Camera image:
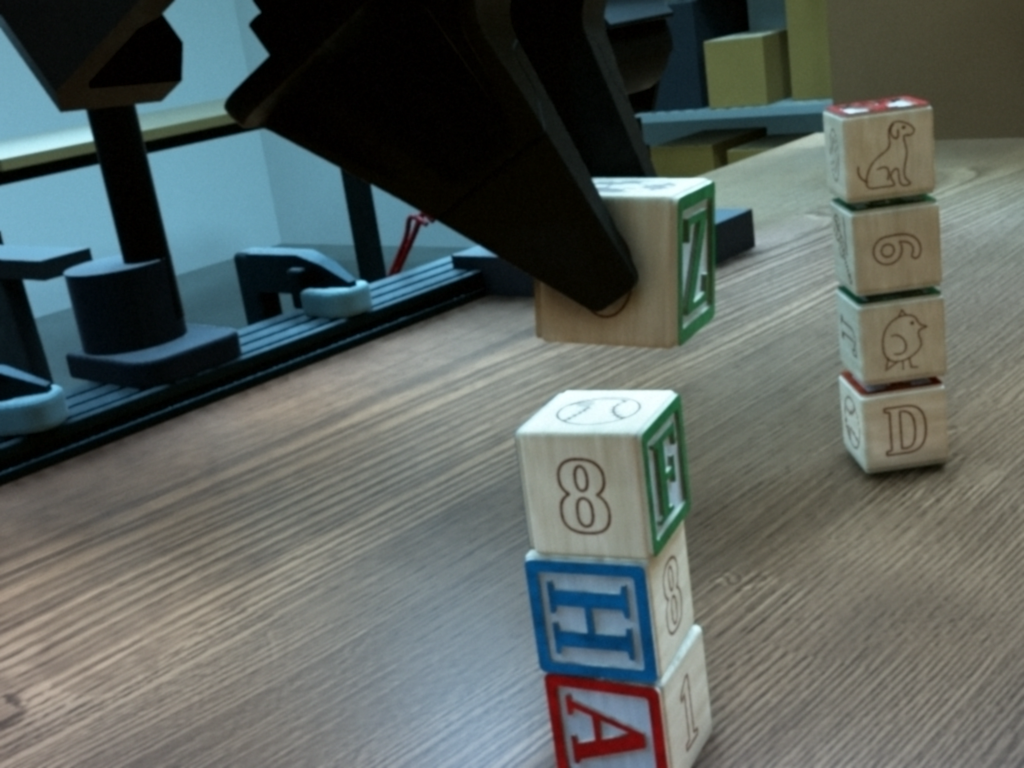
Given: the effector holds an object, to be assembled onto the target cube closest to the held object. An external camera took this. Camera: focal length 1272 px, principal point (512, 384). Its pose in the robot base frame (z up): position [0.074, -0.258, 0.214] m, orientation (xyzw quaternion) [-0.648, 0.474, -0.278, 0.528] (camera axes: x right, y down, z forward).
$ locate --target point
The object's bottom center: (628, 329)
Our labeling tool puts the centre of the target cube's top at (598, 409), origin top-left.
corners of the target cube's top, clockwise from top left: (511, 432), (561, 388), (681, 387), (641, 433)
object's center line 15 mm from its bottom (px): (626, 258)
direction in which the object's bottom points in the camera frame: [0.04, 0.96, 0.26]
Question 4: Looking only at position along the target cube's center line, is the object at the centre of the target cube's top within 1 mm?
no
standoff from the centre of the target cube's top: 22.0 mm
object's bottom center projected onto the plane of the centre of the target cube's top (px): (639, 429)
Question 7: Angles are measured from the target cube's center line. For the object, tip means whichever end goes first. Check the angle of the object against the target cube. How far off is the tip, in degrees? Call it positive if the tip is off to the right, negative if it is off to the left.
-6°
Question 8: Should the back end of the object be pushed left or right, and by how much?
Left, 6°
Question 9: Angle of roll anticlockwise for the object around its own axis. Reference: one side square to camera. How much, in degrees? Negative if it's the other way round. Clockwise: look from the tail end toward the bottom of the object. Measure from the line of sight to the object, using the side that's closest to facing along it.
-18
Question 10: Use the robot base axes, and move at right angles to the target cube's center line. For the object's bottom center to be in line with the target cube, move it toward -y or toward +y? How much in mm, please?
13.9 mm +y
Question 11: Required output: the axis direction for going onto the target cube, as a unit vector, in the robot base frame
[0.00, 0.00, -1.00]
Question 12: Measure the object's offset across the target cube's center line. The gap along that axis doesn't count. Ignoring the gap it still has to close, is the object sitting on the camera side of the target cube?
Yes
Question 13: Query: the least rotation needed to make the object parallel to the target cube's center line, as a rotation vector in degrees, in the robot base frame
[-5, -4, 0]
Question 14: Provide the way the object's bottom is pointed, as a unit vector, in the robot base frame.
[-0.07, 0.08, -0.99]
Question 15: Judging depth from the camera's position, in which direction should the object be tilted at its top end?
Toward the camera's position
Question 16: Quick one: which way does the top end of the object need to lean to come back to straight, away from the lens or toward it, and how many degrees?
Toward the lens, 2°
